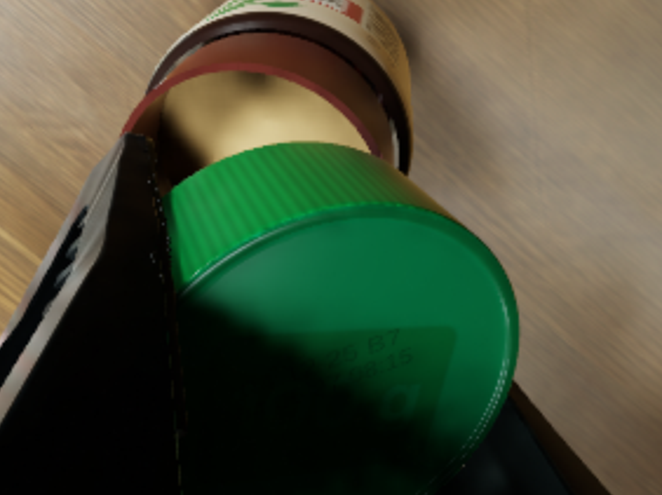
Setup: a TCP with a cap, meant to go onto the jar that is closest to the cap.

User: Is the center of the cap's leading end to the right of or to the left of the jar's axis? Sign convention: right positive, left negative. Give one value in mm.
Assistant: 13.9
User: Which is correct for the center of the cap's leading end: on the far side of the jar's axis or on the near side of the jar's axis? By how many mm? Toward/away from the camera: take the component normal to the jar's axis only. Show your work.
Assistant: Leading end at (282, 311), jar at (246, 199)
Gap along the axis ≈ 18.5 mm
Pushed straight on, it lands at (297, 254)
Its miss has a component of 34.8 px to the far side
Scale that way ≈ 3.98 px/mm
Offset = 34.8 / 3.98 = 8.7 mm
=> 8.7 mm to the far side
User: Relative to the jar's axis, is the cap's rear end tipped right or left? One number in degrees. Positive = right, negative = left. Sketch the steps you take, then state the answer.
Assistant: Leading end at (282, 311)
20 mm back along its center line: (322, 384)
If it were straight, that would be at (260, 392)
The difference has a component of 56.0 px right
At about 6.38 px/mm, that's 56.0 / 6.38 = 8.8 mm
Its rear end leans asin(8.8 / 20) = 26° that way, so its leading end points left
=> 26
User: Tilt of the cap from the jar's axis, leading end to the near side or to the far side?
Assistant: far side
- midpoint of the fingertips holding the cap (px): (279, 227)
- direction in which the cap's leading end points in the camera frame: [-0.28, -0.35, 0.90]
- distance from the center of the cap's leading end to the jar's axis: 16.5 mm
